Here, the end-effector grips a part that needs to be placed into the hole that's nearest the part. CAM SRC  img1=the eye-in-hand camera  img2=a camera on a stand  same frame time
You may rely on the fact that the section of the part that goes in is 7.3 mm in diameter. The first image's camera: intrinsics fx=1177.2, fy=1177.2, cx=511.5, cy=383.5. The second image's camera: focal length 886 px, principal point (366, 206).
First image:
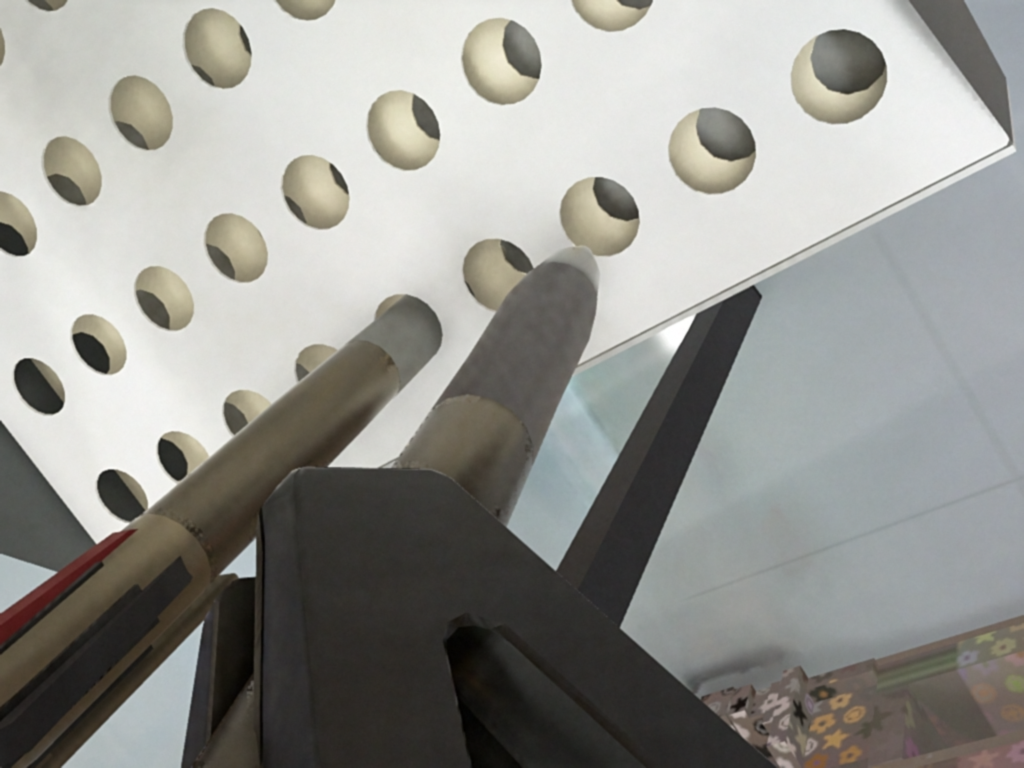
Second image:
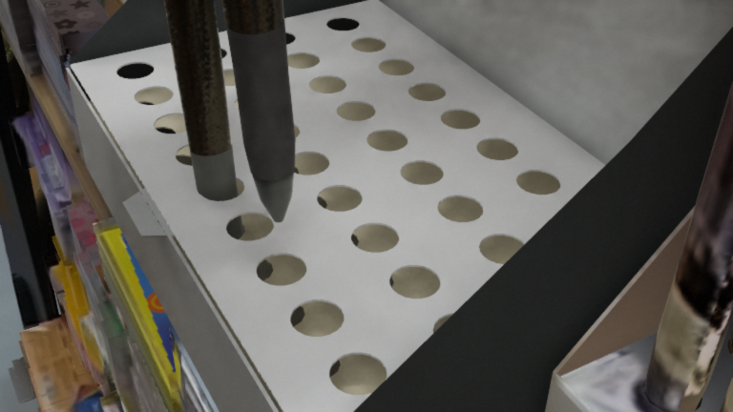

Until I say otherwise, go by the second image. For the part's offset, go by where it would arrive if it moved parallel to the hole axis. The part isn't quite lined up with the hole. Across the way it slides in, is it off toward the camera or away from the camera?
toward
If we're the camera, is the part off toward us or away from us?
toward us
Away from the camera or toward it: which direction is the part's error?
Toward the camera.
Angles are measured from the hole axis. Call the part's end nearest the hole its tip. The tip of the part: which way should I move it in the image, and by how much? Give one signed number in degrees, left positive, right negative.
3°
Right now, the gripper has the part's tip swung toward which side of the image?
Right
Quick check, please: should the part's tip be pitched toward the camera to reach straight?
Yes
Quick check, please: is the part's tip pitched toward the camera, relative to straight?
No
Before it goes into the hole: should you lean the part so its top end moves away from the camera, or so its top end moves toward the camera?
away
